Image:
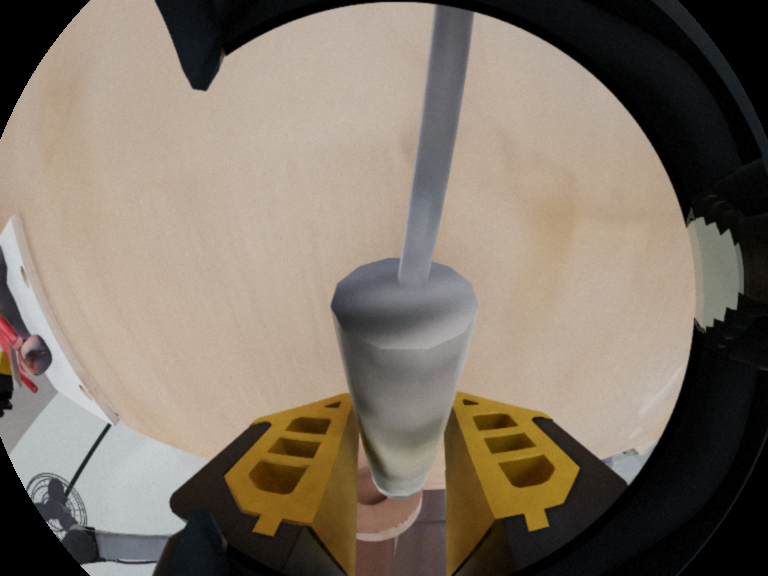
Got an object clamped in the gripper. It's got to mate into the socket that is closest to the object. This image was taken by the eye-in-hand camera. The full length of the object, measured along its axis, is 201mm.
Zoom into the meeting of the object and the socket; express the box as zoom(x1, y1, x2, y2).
zoom(240, 280, 530, 570)
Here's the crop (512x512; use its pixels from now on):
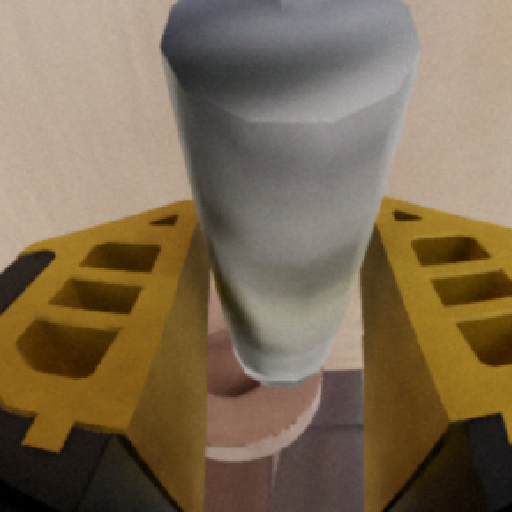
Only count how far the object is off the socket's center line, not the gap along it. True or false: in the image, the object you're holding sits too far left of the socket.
False
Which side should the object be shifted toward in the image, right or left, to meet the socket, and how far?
Left, 17.2 mm
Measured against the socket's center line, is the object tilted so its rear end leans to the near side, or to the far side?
near side
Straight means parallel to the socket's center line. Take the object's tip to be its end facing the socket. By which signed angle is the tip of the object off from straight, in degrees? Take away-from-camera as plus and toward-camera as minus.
+10°
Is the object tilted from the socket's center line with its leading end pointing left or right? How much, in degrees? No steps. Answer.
left, 1 degree
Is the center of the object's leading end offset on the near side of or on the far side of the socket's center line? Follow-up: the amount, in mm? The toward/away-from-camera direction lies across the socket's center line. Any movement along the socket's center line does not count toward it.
near side, 11.0 mm
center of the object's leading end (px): [282, 344]
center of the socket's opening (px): [228, 362]
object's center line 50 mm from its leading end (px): [288, 279]
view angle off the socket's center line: 24 degrees
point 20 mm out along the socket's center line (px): [221, 338]
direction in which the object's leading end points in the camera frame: [0.02, 0.80, 0.60]
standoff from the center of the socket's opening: 31.8 mm
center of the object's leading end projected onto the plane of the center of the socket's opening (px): [284, 381]
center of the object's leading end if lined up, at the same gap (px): [217, 321]
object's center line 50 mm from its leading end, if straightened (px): [275, 245]
